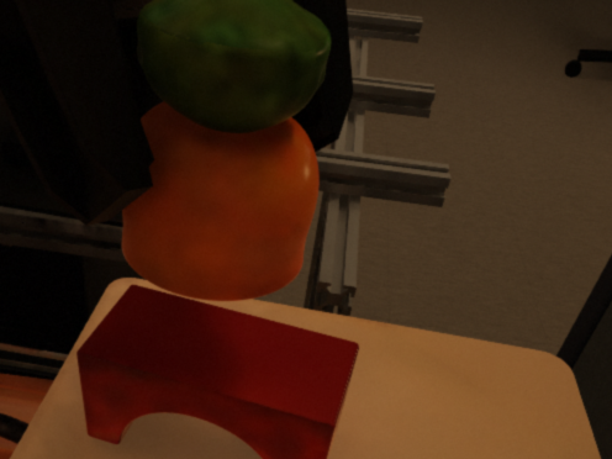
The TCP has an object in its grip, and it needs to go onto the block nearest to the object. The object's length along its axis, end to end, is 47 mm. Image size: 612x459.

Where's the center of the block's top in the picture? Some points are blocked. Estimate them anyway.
[221, 346]
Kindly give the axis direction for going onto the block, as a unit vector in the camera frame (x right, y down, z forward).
[-0.06, 0.74, 0.67]
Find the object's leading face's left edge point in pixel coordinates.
[122, 240]
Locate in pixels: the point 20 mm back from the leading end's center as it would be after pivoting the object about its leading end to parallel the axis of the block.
[217, 156]
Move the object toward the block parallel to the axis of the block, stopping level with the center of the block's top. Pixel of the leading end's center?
[209, 347]
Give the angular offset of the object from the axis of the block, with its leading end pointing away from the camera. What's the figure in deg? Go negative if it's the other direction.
-1.5
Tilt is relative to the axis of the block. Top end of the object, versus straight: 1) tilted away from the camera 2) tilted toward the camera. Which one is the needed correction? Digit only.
2
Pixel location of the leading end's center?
[213, 249]
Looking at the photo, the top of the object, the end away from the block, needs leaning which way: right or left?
left
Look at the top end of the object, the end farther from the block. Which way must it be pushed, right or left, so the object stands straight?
Left
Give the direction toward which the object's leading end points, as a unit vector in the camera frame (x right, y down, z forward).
[-0.11, 0.75, 0.65]
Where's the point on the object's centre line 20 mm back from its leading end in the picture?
[222, 155]
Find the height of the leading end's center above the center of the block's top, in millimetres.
26.6
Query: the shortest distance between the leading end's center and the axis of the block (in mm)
2.9
